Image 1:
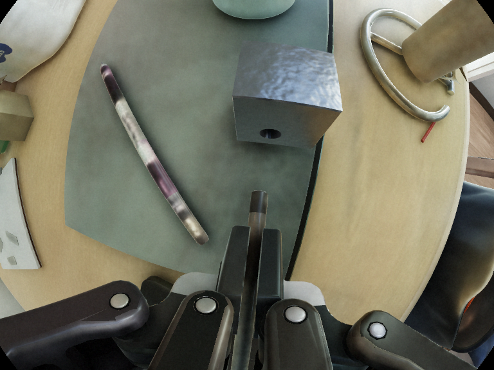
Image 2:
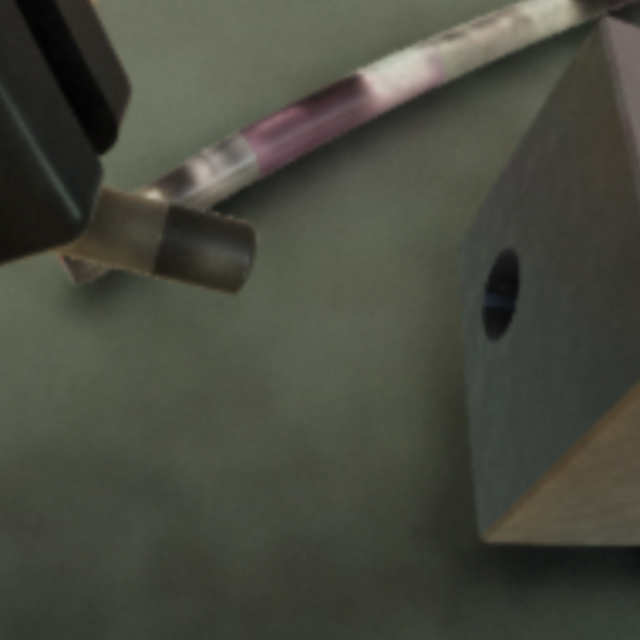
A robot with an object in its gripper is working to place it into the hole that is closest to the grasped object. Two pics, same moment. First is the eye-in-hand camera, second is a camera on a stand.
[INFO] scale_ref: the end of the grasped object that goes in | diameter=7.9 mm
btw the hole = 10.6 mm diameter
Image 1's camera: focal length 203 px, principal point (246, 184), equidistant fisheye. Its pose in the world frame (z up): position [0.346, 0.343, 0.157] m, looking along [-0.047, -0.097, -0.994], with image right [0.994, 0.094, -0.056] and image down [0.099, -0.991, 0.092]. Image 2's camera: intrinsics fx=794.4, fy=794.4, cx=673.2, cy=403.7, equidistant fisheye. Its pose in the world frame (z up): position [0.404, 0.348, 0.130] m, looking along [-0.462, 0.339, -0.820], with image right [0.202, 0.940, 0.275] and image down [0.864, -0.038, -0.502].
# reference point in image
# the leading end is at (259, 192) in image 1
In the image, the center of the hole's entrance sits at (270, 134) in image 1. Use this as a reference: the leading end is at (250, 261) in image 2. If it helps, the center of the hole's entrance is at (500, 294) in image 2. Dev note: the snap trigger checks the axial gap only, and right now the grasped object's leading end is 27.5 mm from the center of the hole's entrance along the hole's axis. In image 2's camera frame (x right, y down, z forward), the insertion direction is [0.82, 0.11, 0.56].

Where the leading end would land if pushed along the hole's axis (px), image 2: (484, 299)
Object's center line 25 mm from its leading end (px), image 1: (254, 246)
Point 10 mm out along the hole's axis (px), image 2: (414, 279)
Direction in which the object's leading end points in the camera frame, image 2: [0.75, 0.17, 0.64]
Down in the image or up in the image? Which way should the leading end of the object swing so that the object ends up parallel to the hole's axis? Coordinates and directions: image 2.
Up
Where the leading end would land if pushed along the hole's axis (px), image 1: (264, 137)
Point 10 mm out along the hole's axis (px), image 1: (268, 153)
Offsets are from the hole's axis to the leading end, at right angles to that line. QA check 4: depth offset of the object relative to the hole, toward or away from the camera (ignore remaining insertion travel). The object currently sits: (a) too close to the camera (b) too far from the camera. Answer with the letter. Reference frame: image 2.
b
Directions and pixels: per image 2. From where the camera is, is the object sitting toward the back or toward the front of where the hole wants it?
back
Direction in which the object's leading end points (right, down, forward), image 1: [0.11, -0.94, 0.32]
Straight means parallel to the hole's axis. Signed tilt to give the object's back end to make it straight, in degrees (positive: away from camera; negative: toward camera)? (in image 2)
+6°
